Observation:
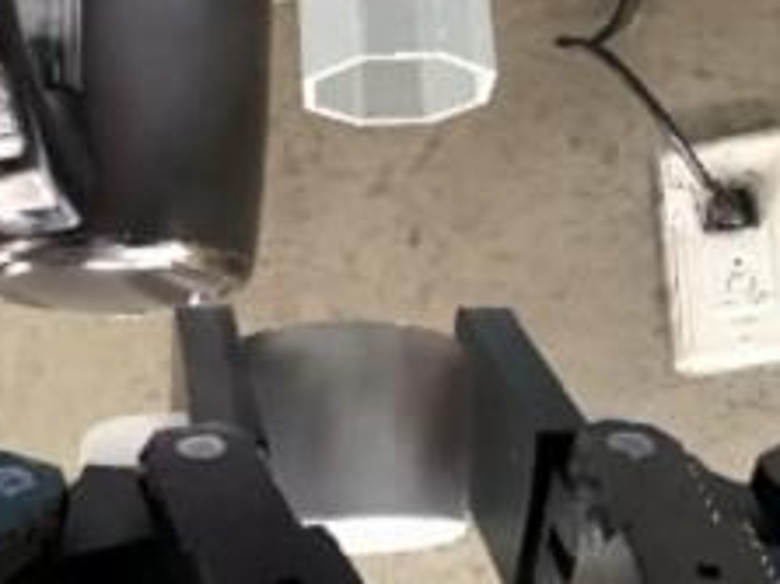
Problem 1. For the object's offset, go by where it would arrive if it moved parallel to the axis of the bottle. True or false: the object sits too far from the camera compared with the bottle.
True

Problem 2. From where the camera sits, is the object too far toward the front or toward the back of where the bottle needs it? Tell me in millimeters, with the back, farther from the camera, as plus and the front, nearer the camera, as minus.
+2.5 mm

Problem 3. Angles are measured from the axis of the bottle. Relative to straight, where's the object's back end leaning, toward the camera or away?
It's leaning toward the camera.

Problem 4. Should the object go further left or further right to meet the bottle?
right

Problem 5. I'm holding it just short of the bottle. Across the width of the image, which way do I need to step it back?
To the right.

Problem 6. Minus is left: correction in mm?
9.5 mm
